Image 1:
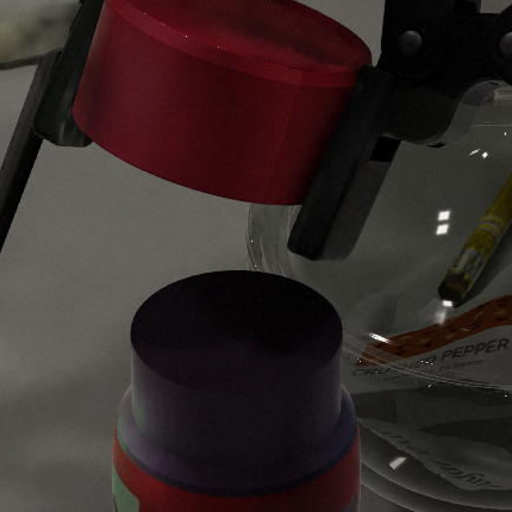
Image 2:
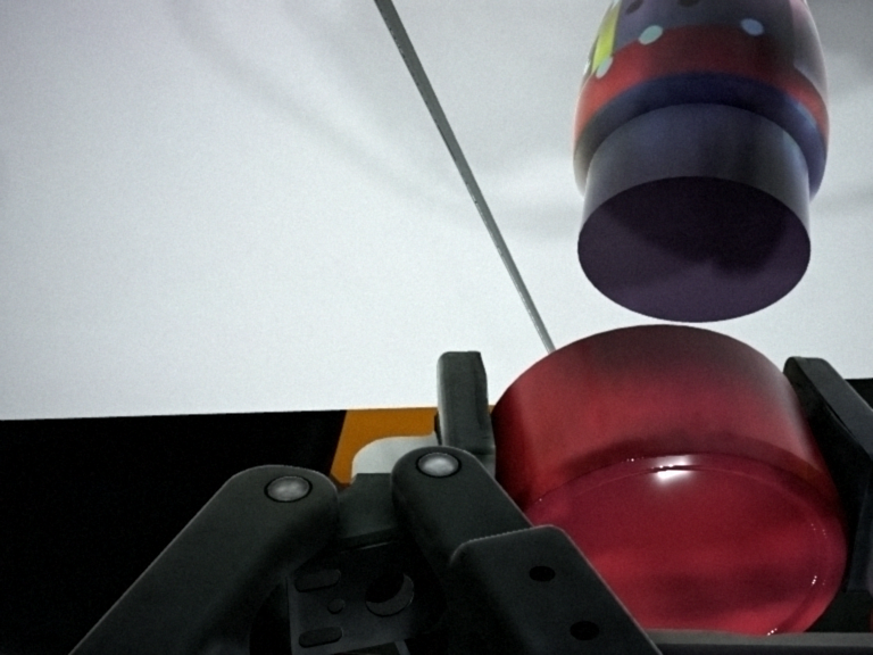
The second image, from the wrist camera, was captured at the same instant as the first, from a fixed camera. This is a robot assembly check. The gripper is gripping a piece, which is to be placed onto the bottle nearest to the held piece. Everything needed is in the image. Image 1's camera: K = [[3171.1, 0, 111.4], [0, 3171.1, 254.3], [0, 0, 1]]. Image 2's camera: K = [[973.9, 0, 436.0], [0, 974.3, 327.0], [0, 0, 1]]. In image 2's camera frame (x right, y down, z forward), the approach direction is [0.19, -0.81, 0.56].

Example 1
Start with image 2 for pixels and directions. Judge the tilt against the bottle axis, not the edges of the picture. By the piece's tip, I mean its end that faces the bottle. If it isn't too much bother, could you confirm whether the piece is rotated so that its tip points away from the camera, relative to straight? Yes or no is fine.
Yes

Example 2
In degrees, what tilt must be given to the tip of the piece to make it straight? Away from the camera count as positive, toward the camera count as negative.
-19°
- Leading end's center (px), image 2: (637, 449)

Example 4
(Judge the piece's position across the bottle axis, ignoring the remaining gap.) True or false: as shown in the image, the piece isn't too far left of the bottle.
False

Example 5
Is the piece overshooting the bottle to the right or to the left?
left
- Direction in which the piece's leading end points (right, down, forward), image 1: [-0.28, 0.89, 0.35]
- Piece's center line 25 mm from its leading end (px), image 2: (661, 569)
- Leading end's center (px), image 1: (203, 148)
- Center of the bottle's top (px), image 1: (236, 330)
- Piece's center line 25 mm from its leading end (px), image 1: (241, 27)
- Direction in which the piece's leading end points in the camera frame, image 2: [0.03, -0.58, 0.82]
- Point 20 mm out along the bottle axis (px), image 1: (236, 246)
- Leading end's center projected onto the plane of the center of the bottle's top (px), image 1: (204, 324)

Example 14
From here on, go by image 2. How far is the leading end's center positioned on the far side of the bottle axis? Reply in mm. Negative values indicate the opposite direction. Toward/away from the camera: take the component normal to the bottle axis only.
0.5

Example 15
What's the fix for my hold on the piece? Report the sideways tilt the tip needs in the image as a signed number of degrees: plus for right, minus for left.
11°

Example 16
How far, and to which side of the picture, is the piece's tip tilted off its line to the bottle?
11° to the left
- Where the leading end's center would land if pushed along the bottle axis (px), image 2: (654, 255)
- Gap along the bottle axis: 41.5 mm
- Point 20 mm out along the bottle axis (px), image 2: (684, 343)
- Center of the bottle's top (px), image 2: (689, 255)

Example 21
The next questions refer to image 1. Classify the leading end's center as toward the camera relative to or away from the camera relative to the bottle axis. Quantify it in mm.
Away, 1.9 mm

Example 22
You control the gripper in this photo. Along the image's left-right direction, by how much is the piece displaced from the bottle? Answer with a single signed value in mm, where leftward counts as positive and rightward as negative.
+6.2 mm

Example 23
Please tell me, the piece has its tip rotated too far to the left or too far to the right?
Too far to the left.

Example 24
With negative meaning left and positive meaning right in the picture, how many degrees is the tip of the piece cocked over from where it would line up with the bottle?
-17°
